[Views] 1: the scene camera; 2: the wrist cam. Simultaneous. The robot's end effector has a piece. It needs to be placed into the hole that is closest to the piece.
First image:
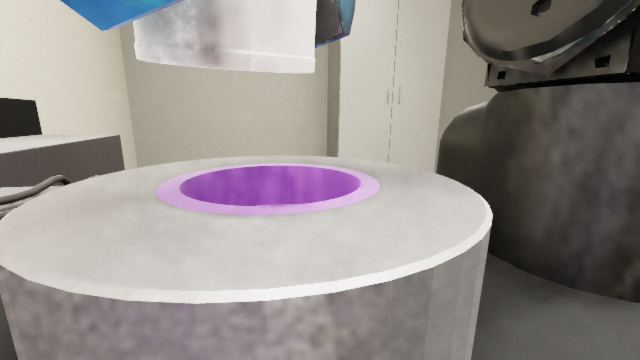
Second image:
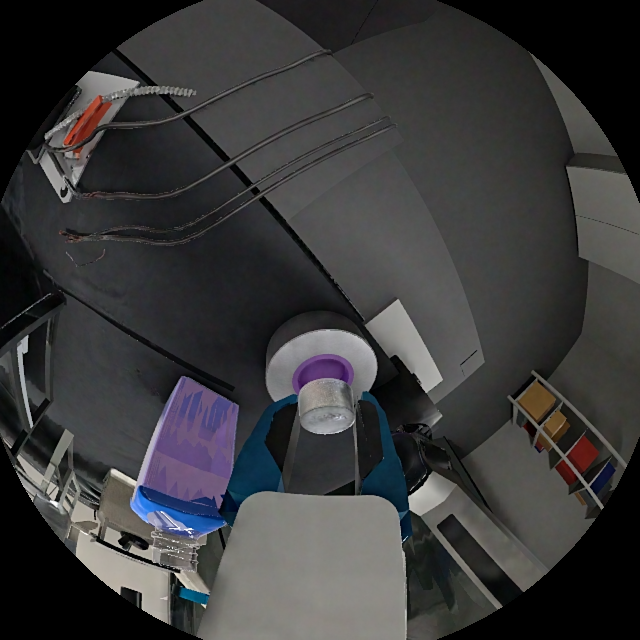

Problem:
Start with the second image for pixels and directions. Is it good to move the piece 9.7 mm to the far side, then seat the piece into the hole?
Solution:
Not yet. Tilt the piece's back end 9° right and 7° to the near side, pivoting on its leading end. Then make that move, and push it straight in.
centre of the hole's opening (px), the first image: (274, 179)
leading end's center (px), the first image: (232, 65)
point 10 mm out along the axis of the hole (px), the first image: (273, 142)
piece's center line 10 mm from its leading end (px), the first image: (231, 20)
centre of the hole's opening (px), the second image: (323, 380)
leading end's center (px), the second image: (325, 395)
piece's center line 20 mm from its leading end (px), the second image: (327, 417)
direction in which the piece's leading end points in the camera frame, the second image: [-0.04, -0.56, 0.83]
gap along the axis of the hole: 28.9 mm
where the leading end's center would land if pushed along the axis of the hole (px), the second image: (319, 372)
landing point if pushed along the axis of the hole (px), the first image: (239, 178)
